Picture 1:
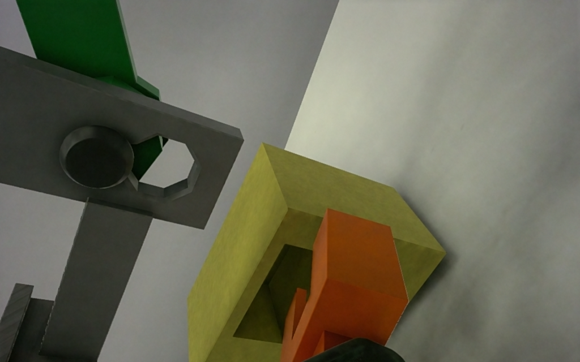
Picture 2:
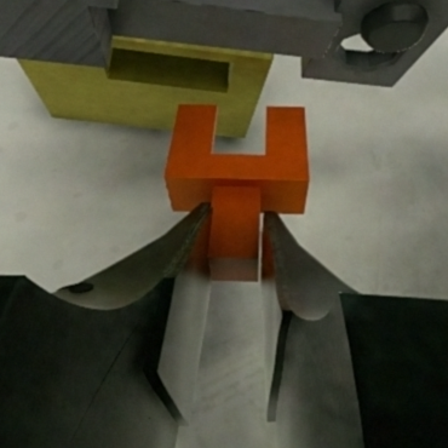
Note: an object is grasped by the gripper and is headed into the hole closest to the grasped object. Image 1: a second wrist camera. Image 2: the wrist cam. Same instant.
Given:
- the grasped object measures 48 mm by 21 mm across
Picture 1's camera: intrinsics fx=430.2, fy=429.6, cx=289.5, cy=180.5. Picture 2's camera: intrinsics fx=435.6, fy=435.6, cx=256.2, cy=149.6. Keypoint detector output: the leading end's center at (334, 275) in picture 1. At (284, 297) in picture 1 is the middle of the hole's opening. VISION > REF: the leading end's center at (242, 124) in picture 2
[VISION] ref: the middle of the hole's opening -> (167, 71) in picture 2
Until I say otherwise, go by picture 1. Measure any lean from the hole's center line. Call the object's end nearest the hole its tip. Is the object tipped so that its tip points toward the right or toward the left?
Its tip points toward the right.

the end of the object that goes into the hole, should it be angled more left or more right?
left

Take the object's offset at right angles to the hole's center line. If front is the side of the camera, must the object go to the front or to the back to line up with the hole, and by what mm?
To the back, 24.2 mm.

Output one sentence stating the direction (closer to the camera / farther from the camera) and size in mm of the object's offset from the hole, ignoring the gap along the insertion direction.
The object is 24.2 mm closer to the camera.

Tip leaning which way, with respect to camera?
Away from the camera.

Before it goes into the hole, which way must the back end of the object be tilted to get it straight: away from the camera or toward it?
The back end must be tilted 11° away from the camera.

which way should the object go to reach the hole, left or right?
left

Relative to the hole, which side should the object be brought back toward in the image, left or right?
Left

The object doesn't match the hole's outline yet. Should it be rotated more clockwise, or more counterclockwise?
It should be rotated more clockwise.

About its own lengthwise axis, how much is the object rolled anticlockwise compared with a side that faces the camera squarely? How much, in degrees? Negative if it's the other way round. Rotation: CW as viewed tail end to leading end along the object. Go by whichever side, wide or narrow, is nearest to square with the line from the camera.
-20
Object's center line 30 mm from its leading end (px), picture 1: (335, 343)
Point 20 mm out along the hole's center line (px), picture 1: (295, 337)
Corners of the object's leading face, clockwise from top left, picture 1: (327, 207), (390, 226), (340, 333), (285, 318)
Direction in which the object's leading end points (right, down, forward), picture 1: [0.08, -0.42, 0.90]
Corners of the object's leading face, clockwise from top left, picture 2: (178, 103), (304, 106), (300, 143), (185, 140)
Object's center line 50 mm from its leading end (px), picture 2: (234, 235)
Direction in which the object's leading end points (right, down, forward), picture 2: [0.03, -0.76, 0.65]
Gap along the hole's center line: 0.0204 m
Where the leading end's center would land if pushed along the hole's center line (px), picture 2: (244, 79)
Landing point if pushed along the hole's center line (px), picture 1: (317, 237)

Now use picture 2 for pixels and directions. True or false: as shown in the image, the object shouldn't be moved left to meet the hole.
False

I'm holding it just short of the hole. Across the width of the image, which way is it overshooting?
To the right.

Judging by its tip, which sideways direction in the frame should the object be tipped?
Left
